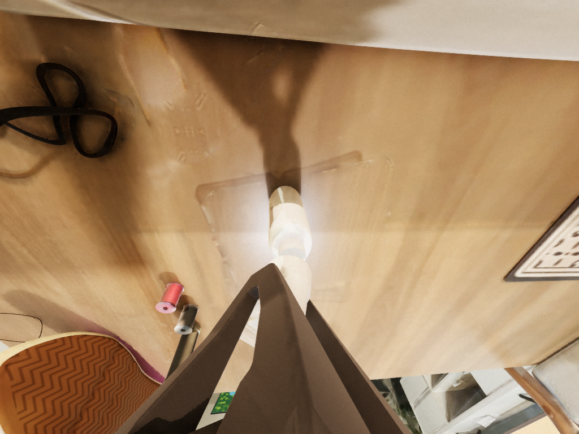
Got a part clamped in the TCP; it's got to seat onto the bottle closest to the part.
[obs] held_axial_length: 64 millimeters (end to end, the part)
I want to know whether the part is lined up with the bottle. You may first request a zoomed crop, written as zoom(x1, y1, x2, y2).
zoom(240, 220, 340, 320)
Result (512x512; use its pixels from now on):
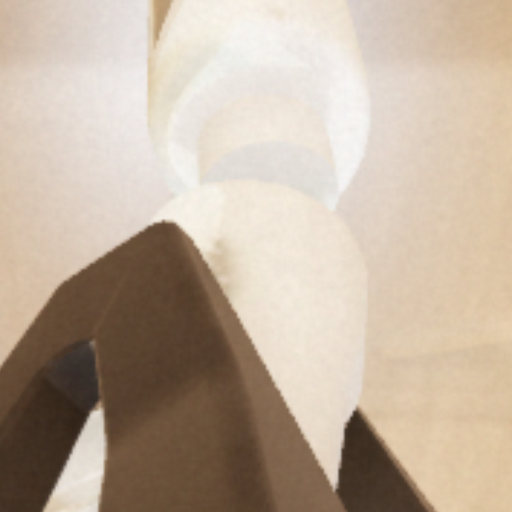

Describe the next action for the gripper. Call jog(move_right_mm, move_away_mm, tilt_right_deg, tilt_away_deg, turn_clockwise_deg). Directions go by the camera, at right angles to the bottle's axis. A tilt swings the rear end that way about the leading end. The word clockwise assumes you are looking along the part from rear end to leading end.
jog(2.7, -1.5, 10, 5, 0)
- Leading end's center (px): [252, 267]
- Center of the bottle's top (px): [269, 195]
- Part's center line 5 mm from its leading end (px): [247, 303]
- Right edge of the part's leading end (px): [369, 267]
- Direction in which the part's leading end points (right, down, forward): [0.10, -0.48, 0.87]
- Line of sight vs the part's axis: 45°
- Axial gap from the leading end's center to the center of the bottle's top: 8.7 mm
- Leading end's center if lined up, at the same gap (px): [277, 254]
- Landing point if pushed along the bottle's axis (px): [246, 208]
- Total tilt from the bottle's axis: 11°
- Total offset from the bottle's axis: 3.1 mm
